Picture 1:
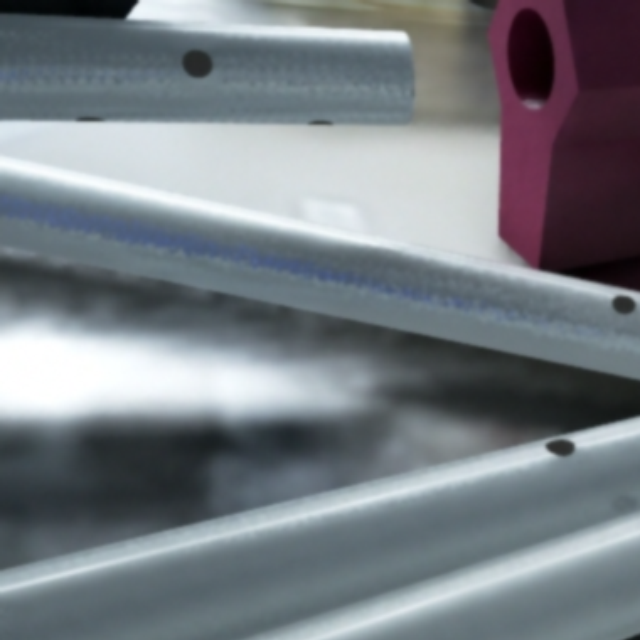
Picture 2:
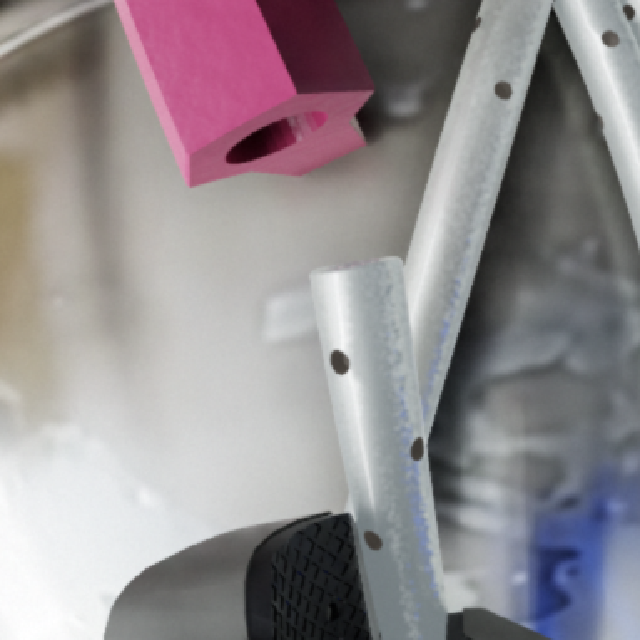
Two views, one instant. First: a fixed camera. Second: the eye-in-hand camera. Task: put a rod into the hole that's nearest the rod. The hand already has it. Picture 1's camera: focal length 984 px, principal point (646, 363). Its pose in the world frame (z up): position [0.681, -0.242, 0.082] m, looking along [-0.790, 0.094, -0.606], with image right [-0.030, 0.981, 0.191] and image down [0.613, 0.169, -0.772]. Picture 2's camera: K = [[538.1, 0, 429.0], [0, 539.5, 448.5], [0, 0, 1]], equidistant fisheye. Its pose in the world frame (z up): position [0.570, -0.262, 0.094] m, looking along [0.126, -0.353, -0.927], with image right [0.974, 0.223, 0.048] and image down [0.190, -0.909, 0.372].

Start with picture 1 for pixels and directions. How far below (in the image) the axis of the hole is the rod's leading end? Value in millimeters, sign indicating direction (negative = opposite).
1.5

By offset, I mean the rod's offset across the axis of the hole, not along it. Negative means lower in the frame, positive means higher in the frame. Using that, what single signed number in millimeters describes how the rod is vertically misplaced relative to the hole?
-1.5 mm

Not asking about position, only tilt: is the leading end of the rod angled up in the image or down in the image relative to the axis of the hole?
Down

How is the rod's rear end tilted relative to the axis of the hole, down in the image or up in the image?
Up

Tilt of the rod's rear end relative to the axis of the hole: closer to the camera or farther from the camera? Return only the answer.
Farther

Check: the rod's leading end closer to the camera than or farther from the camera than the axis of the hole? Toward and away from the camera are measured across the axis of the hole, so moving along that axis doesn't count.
Closer

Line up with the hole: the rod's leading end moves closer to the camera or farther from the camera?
Farther

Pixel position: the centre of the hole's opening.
(530, 59)

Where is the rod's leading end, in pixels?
(409, 79)

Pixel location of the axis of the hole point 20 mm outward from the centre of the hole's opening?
(387, 67)

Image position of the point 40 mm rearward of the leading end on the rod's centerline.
(37, 68)

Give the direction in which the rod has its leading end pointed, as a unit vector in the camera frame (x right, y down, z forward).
[0.94, -0.07, 0.34]

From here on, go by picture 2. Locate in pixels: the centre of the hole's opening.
(276, 138)

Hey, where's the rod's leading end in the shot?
(355, 263)

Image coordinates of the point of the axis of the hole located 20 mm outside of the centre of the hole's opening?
(342, 285)

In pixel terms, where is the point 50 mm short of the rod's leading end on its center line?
(410, 601)

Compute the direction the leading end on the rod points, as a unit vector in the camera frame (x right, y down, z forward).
[-0.12, -0.91, -0.40]

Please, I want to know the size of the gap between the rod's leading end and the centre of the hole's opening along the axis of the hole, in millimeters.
18.1 mm

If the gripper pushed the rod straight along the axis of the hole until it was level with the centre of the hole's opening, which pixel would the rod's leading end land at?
(296, 129)

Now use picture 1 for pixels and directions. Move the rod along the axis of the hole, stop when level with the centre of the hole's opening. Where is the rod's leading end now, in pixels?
(538, 71)
